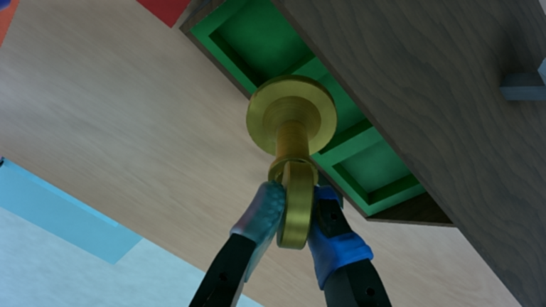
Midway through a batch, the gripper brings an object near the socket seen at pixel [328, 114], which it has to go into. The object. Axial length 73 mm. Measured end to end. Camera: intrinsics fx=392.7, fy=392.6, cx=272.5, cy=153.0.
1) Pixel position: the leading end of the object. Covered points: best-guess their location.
(291, 115)

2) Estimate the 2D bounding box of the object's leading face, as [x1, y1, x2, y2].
[247, 73, 336, 152]

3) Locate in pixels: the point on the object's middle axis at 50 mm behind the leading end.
(293, 187)

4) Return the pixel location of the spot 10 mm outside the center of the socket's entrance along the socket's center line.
(328, 124)

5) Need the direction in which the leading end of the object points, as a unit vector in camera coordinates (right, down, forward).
[0.03, -0.57, 0.82]

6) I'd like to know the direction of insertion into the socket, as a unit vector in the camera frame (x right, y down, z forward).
[0.13, -0.63, 0.77]

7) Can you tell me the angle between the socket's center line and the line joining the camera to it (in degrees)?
33°

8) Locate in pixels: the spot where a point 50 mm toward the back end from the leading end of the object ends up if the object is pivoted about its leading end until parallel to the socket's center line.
(278, 194)

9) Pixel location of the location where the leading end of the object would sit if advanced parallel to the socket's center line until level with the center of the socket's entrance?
(298, 71)

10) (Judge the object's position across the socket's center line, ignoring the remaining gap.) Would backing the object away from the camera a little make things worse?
No

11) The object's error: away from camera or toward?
Toward the camera.

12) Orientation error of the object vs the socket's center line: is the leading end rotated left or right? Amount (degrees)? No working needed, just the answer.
left, 6°

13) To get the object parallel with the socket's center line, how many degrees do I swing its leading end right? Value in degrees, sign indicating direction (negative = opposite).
6

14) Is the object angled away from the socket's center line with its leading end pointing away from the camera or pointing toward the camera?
away

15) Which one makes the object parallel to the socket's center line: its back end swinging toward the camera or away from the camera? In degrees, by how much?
away, 4°
